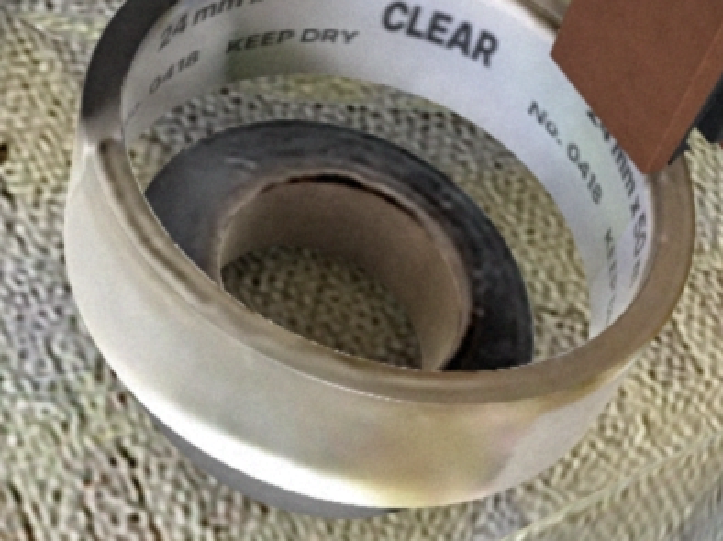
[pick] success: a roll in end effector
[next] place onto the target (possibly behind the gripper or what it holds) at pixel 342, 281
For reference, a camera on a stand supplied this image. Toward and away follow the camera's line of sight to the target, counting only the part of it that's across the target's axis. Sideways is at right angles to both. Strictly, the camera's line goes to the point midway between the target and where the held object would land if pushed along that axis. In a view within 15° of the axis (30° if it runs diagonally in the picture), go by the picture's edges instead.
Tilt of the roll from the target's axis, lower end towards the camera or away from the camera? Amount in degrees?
towards, 2.4 degrees
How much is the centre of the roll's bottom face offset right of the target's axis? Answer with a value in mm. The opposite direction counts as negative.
0.3
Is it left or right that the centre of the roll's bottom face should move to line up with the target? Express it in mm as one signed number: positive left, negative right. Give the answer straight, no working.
0.3
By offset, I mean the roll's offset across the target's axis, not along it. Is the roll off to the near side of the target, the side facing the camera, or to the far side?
far
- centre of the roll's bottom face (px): [356, 256]
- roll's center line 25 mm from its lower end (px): [399, 151]
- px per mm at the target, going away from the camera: 4.7
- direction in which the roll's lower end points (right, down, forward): [-0.27, 0.50, 0.82]
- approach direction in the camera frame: [-0.30, 0.44, 0.84]
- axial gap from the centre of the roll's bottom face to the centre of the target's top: 6.6 mm
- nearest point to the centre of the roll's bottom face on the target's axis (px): [353, 259]
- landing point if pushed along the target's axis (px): [345, 279]
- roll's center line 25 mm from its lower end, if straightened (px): [404, 159]
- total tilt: 3.7 degrees
